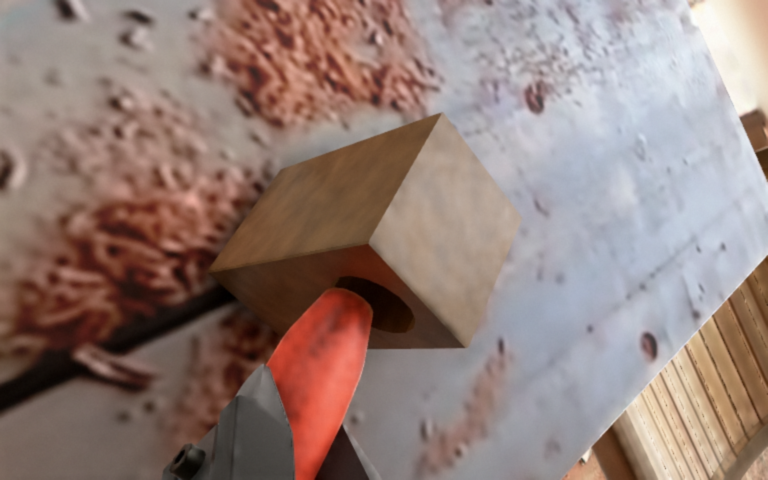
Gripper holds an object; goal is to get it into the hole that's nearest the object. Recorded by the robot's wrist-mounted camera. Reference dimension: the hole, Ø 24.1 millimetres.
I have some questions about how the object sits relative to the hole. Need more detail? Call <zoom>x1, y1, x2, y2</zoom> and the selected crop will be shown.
<zoom>190, 200, 470, 480</zoom>
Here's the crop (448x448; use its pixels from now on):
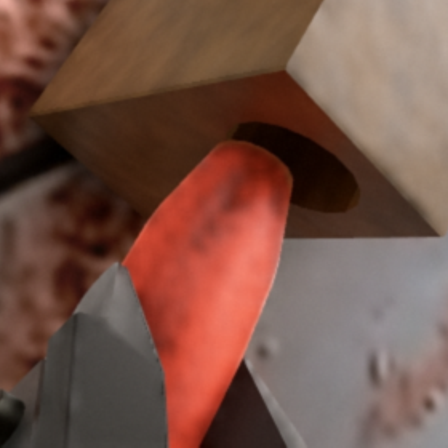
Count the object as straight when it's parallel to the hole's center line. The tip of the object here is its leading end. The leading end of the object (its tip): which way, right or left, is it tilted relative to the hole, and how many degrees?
Left, 2°
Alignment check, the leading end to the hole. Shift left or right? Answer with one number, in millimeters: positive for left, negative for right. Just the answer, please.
-6
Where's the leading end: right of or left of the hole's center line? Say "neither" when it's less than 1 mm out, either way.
left
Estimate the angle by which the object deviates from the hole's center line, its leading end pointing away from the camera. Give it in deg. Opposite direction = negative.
4
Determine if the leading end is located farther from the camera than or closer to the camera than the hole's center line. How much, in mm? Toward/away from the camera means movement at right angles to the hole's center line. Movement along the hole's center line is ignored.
2 mm closer
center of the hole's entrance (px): (291, 169)
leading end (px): (252, 168)
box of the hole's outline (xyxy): [225, 122, 360, 212]
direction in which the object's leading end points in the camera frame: [0.36, -0.72, 0.59]
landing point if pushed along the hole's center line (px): (263, 148)
